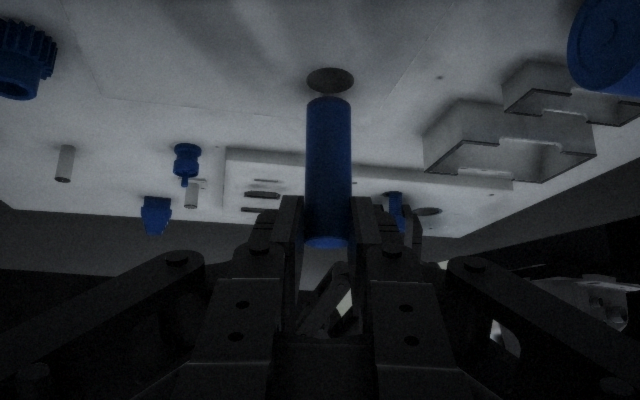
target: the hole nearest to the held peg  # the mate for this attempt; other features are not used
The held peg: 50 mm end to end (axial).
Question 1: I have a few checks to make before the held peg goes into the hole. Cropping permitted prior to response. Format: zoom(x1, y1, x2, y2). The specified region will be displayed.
zoom(210, 40, 470, 300)
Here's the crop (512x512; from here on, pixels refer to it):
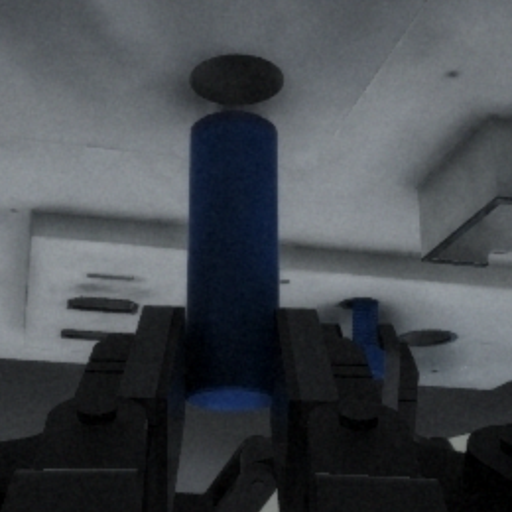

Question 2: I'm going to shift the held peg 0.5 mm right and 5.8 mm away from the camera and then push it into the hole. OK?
No. That move goes the wrong way. Move the held peg 0.5 mm right and 5.8 mm toward the camera. Then slide it straight in.

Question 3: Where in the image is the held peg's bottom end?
(233, 131)

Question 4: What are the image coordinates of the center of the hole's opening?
(236, 81)

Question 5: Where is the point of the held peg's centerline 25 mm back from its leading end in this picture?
(232, 259)

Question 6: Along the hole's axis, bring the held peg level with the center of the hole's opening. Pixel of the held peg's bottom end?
(234, 98)
